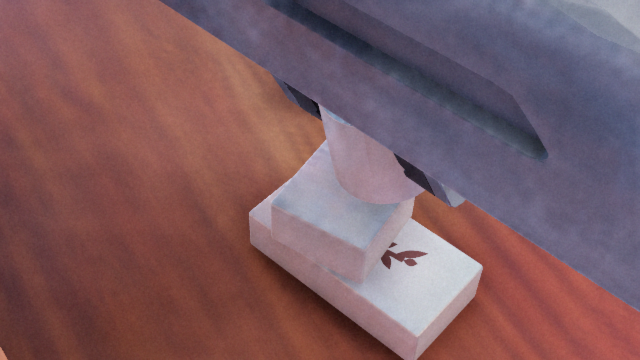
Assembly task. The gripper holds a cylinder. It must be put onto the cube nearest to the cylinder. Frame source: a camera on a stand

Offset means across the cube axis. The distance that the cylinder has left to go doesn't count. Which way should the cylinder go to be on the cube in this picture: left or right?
left
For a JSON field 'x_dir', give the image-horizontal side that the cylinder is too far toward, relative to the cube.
right
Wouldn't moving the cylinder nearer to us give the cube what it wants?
Yes
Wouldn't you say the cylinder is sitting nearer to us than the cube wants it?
No
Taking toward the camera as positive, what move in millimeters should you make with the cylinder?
5 mm
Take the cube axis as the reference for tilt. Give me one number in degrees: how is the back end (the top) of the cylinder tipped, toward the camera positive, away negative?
+5.0°
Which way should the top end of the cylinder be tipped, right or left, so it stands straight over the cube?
It should be tipped right.
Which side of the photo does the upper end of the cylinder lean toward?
The left.
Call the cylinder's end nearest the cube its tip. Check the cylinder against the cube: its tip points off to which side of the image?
Right
